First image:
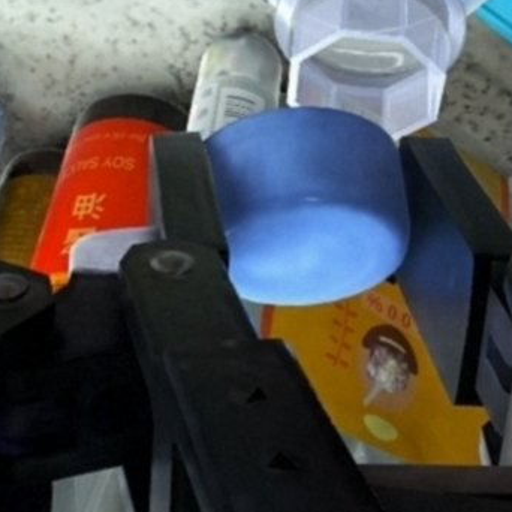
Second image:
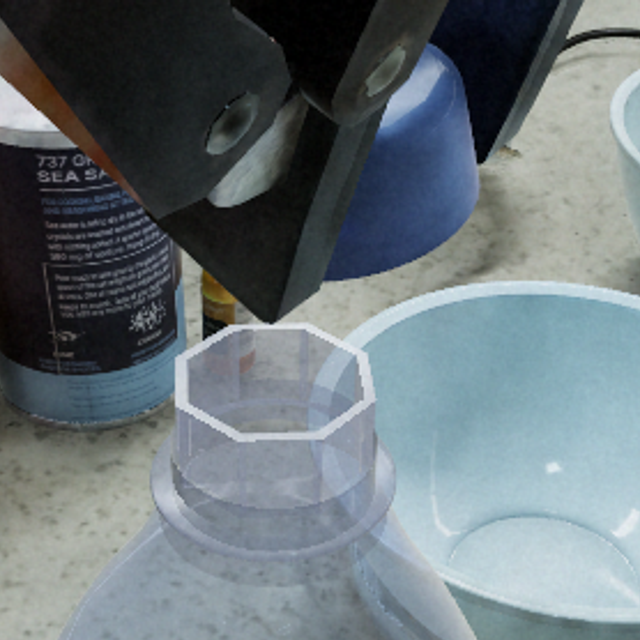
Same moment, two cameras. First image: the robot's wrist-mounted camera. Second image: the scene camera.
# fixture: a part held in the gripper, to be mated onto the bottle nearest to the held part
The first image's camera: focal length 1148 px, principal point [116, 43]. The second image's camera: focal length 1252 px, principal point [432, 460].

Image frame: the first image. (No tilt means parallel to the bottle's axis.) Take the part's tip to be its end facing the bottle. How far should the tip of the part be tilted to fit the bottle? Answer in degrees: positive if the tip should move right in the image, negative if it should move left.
+11.1°
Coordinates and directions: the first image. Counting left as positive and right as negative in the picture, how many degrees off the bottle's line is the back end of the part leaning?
-11.1°
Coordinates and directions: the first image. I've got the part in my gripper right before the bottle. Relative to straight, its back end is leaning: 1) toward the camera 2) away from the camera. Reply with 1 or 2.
2
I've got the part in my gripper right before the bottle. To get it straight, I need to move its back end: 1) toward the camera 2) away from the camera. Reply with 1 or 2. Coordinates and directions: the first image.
1
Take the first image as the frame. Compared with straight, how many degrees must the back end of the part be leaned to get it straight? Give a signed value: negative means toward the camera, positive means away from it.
-7.7°
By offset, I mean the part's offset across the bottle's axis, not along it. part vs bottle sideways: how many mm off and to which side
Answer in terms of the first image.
10.0 mm, left
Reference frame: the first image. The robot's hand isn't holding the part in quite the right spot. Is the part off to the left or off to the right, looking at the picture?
It's off to the left.
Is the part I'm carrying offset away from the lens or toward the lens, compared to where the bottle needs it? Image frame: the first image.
It's offset toward the lens.
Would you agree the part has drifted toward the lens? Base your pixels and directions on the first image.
Yes
